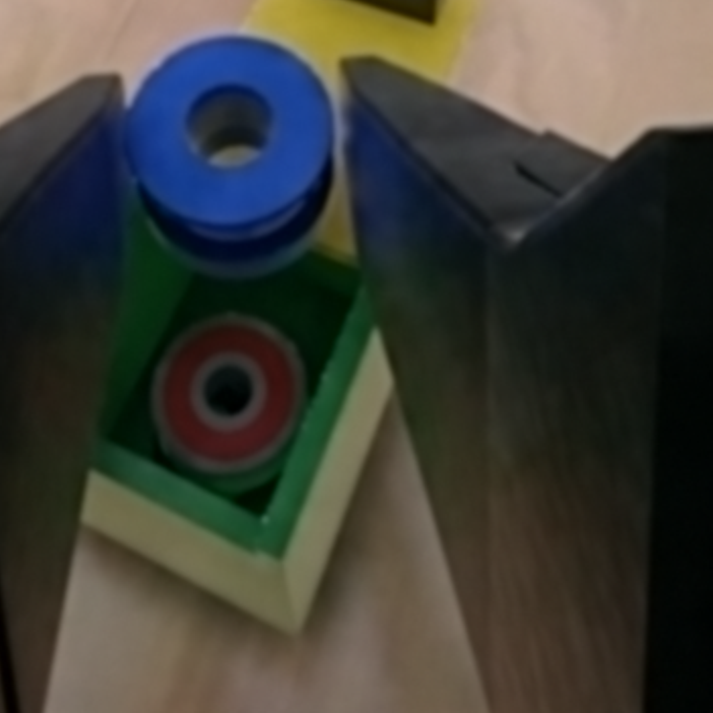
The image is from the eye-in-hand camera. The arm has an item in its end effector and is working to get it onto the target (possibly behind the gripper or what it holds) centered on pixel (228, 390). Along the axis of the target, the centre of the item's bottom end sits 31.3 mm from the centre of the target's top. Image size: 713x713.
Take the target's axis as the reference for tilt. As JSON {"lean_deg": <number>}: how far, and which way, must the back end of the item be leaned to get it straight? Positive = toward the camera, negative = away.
{"lean_deg": -7}
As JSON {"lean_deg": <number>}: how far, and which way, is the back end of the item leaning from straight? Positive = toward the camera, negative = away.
{"lean_deg": 7}
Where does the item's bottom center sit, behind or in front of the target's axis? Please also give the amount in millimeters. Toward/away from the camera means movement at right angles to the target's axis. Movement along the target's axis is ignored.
8.5 mm behind
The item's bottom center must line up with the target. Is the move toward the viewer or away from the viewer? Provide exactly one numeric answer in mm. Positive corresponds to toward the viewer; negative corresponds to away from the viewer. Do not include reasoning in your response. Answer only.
8.5
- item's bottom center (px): (239, 184)
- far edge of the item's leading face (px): (221, 101)
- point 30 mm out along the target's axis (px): (201, 278)
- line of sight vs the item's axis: 24°
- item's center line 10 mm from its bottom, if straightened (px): (230, 131)
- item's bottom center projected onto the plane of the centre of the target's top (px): (259, 311)
